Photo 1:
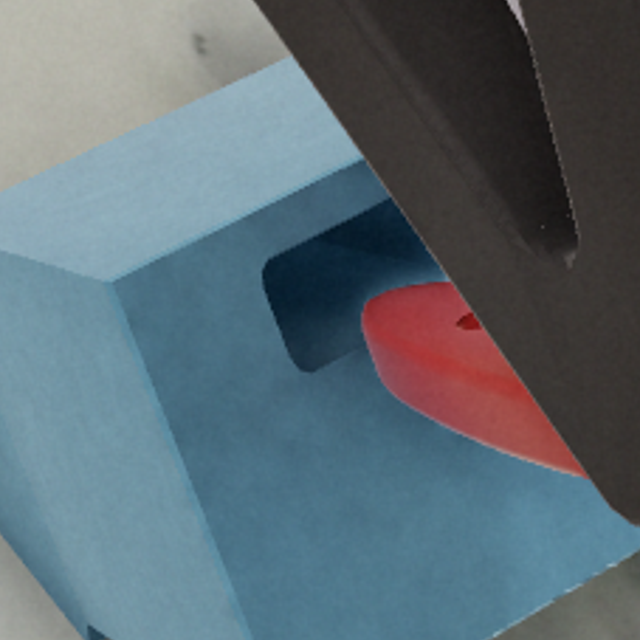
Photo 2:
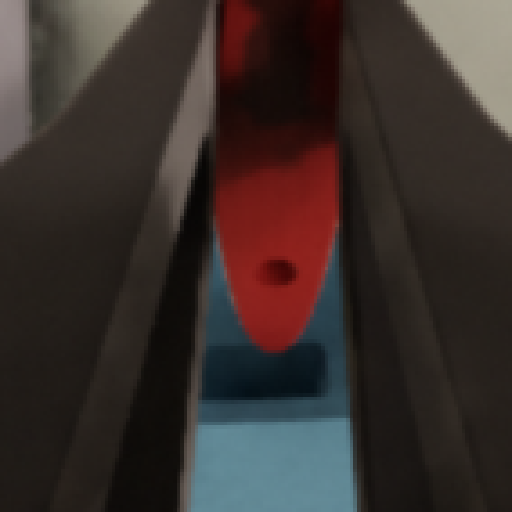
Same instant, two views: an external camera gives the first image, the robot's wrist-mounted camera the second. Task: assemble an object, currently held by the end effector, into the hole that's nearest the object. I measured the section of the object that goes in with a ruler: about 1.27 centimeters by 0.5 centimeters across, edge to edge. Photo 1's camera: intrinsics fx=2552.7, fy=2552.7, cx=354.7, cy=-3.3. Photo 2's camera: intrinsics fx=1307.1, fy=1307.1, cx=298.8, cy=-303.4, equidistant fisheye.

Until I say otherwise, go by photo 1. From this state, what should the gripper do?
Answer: Shift the object 3.5 mm toward the top of the picture. Then push it straight in.
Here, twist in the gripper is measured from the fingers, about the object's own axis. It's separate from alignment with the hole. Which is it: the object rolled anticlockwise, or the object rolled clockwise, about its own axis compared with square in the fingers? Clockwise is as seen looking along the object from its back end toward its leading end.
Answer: Anticlockwise
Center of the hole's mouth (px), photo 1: (380, 269)
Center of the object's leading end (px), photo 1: (387, 330)
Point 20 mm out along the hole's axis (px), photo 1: (541, 307)
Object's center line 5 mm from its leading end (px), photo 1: (426, 337)
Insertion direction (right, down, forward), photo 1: [-0.44, -0.01, 0.90]
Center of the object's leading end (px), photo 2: (273, 337)
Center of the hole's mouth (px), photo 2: (256, 371)
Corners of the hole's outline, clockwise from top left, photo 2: (183, 346), (324, 341), (332, 396), (185, 402)
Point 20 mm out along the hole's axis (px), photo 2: (261, 253)
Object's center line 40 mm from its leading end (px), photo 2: (277, 70)
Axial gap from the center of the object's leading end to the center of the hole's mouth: 2.3 mm
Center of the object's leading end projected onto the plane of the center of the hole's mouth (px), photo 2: (272, 350)
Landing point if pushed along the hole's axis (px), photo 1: (370, 325)
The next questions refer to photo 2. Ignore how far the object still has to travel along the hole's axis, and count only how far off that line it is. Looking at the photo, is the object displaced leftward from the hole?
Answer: No
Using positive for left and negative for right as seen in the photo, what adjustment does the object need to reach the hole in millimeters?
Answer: +1.6 mm
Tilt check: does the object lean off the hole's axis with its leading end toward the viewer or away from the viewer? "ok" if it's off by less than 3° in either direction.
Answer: ok
